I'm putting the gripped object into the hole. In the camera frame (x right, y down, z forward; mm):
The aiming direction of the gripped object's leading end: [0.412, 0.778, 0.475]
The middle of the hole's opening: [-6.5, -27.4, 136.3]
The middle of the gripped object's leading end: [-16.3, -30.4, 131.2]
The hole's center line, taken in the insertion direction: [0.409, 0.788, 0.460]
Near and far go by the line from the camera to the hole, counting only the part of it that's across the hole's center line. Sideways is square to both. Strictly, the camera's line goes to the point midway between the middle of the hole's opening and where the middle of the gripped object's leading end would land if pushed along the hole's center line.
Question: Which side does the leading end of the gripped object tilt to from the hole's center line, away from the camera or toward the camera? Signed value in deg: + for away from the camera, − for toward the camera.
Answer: +0.9

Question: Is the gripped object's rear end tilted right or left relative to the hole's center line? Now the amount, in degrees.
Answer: 0.3 degrees left

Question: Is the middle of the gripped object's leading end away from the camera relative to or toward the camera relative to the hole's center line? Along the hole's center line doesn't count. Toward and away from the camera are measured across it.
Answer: toward

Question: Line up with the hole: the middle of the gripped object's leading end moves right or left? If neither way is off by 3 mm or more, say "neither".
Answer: right
